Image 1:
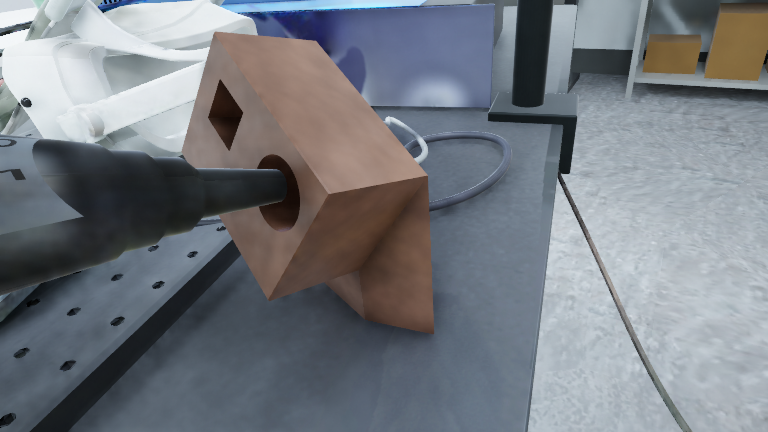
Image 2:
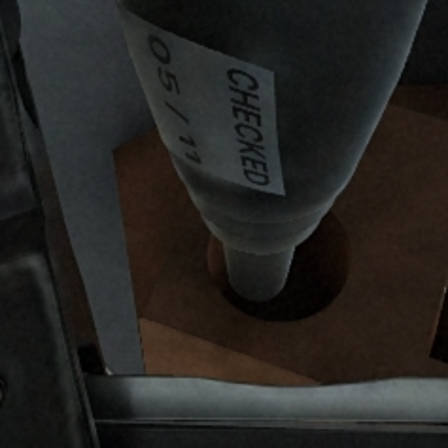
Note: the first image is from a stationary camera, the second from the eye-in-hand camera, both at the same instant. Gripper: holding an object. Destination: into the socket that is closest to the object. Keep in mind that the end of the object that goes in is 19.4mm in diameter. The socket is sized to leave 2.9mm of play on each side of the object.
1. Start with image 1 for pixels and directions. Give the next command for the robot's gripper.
Swing the object's back end 3 degrees down in the image, pivoting on its leading end. Shift the object 2.4 mm down in the image and 6.0 mm away from the camera. Then slide it straight in.
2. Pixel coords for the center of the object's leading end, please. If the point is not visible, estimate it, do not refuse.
[277, 185]
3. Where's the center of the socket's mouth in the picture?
[276, 193]
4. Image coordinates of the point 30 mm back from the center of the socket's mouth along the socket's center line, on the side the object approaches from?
[185, 209]
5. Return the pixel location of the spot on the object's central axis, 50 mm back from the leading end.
[98, 203]
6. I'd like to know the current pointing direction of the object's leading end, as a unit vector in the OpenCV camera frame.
[0.68, -0.13, 0.72]
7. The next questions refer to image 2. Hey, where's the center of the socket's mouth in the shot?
[279, 253]
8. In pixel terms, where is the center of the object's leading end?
[257, 273]
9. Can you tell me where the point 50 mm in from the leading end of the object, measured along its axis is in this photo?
[261, 132]
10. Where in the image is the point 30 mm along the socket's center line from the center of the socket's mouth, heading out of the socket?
[282, 166]
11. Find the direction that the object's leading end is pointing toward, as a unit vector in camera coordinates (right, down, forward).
[0.01, 0.62, 0.79]
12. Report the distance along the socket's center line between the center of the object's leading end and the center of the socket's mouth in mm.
2.9 mm
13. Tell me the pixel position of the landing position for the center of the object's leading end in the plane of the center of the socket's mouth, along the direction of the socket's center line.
[257, 281]
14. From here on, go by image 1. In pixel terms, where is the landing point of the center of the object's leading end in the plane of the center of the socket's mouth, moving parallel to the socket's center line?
[285, 184]
